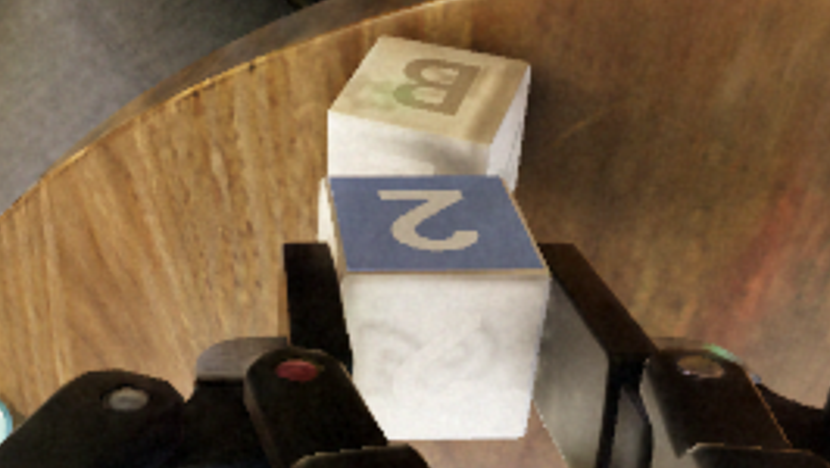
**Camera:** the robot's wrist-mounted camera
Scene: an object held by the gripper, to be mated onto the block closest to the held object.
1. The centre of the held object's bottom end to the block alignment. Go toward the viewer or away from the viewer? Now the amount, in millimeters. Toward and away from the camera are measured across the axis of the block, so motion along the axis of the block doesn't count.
Away, 2.9 mm
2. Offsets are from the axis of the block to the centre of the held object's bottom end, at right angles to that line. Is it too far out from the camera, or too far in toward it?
Too far in toward the camera, 2.9 mm.
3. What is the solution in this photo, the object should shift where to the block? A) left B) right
A
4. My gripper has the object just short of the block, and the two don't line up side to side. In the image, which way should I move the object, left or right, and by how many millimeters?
Left, 4.7 mm
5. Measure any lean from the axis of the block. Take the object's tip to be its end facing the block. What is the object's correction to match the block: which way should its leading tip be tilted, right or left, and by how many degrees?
Right, 22 degrees
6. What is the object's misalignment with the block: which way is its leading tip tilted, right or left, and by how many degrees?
Left, 22 degrees
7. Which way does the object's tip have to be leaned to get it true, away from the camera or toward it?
Toward
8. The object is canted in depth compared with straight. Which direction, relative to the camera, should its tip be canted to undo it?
Toward the camera
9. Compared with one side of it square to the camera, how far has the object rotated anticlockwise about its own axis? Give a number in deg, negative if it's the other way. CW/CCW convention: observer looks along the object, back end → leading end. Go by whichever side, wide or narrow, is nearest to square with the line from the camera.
-19
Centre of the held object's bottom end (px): (405,251)
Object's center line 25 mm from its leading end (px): (432,342)
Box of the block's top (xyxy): [324, 110, 492, 279]
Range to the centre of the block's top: 20.1 cm
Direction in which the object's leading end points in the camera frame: [-0.05, -0.47, 0.88]
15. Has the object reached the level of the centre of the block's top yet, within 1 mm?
No
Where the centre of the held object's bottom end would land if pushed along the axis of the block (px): (432,197)
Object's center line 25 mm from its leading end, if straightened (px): (353,353)
